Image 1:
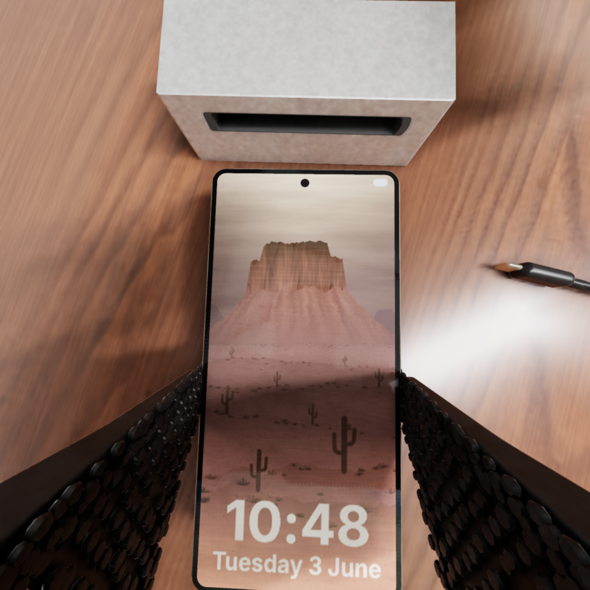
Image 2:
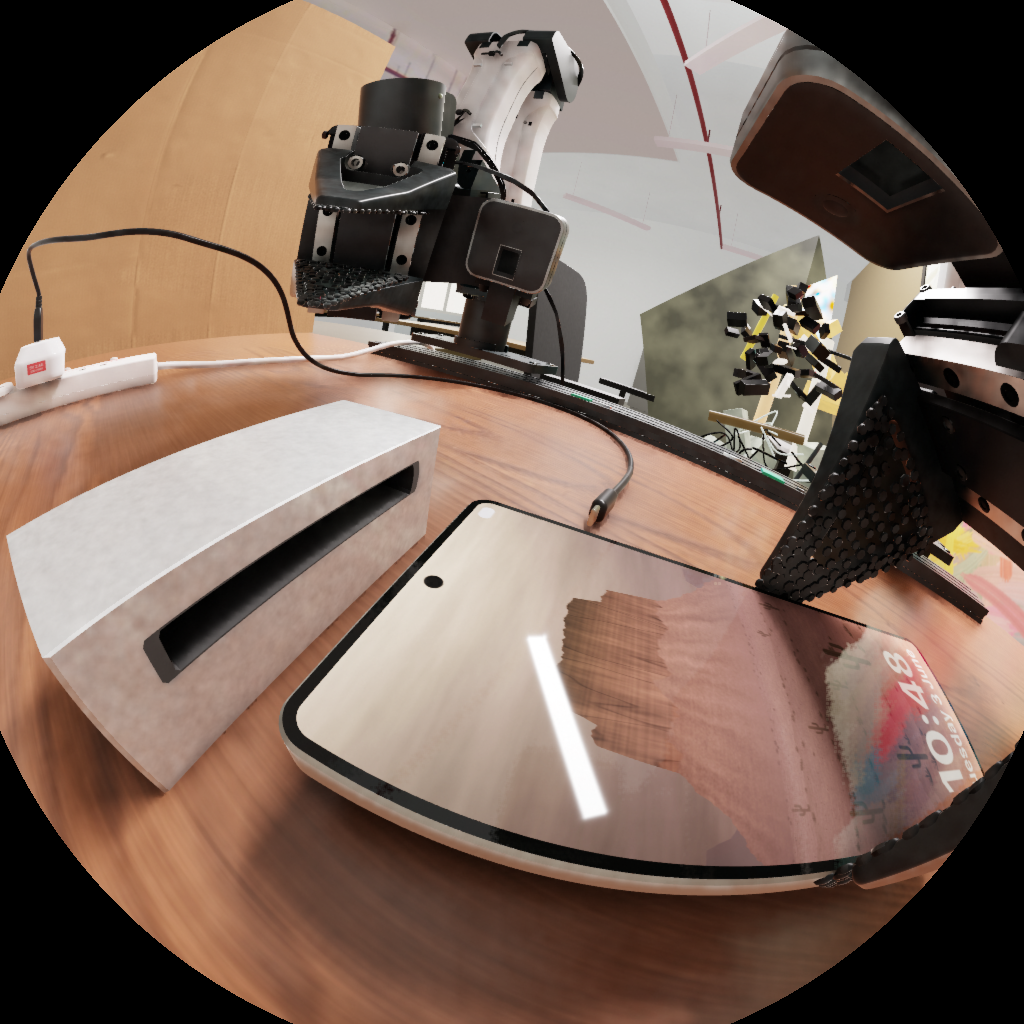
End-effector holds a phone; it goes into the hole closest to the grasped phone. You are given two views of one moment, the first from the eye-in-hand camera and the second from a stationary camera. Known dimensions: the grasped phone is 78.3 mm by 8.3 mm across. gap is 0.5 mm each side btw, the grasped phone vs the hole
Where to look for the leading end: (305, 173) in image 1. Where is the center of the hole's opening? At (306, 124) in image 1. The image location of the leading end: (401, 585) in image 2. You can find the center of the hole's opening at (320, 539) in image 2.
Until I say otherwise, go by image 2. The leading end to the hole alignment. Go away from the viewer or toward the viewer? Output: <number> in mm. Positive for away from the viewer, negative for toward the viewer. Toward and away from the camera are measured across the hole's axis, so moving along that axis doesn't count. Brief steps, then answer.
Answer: Image 2: leading end at (401, 585), hole at (320, 539)
Image 1: leading end at (305, 173), hole at (306, 124)
Let g be the gap along the axis, d the offset away from image 2's camera, and s the offset downward in image 2
s ≈ 1.5 mm
In image 2 it looks 17.8 mm out along the axis: 0.82 g + 0.57 d - 0.01 s = 17.8
In image 1 it looks 0.3 mm across the axis (right is positive): 0.72 d - 0.69 s = 0.3
Solving: g = 20.4 mm, d = 1.9 mm
Answer: -1.9

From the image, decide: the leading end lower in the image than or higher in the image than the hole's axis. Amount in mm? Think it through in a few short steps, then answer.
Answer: Leading end at (401, 585), hole at (320, 539)
Gap along the axis ≈ 20.4 mm
Pushed straight in, it lands at (321, 547)
Its miss has a component of 6.9 px toward the bottom of the picture
Scale that way ≈ 4.74 px/mm
Offset = 6.9 / 4.74 = 1.5 mm
Answer: Lower, 1.5 mm

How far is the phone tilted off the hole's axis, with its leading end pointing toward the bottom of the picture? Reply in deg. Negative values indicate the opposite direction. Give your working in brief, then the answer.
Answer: Leading end at (401, 585)
50 mm back along its center line: (653, 674)
If it were straight, that would be at (653, 677)
The difference has a component of 3.1 px toward the top of the picture
At about 5.42 px/mm, that's 3.1 / 5.42 = 0.6 mm
Its rear end leans asin(0.6 / 50) = 1° that way, so its leading end points toward the bottom of the picture
Answer: 1
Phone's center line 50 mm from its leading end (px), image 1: (302, 289)
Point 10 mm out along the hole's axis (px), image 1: (305, 146)
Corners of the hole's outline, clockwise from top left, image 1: (210, 112), (404, 117), (394, 135), (218, 130)
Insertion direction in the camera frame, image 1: [0.04, -1.00, 0.07]
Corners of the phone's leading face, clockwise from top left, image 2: (473, 496), (468, 523), (282, 741), (268, 712)
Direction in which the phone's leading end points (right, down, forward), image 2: [-0.94, -0.31, 0.16]
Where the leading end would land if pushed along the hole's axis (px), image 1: (307, 128)

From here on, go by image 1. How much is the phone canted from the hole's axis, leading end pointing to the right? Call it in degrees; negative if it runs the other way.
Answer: -1

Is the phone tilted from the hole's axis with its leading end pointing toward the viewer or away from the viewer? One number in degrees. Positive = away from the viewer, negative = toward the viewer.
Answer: 0
